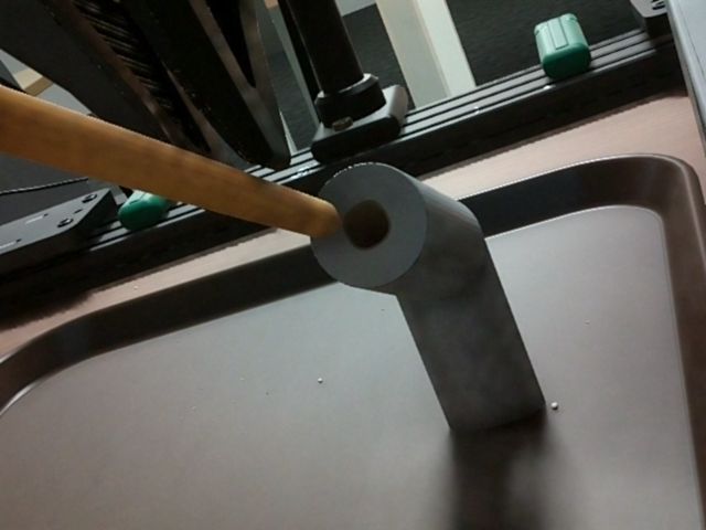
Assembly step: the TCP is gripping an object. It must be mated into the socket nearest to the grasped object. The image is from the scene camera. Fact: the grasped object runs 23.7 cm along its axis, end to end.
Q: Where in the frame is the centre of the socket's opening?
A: (366, 225)

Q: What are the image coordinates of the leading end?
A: (325, 221)

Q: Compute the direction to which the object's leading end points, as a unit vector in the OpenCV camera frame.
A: [0.34, 0.08, 0.94]

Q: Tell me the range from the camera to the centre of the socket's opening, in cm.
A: 25.5 cm

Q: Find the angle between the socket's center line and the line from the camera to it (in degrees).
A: 20°

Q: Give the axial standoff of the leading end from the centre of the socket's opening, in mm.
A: 10.6 mm

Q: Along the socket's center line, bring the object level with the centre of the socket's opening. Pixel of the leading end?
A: (343, 227)

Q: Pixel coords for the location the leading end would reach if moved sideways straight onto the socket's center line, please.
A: (350, 219)

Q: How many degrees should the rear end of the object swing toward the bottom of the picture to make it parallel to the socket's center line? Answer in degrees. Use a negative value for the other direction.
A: 0

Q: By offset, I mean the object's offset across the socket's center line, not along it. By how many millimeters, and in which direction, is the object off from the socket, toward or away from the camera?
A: 5.0 mm away from the camera

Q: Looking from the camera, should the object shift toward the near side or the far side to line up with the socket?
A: Near side
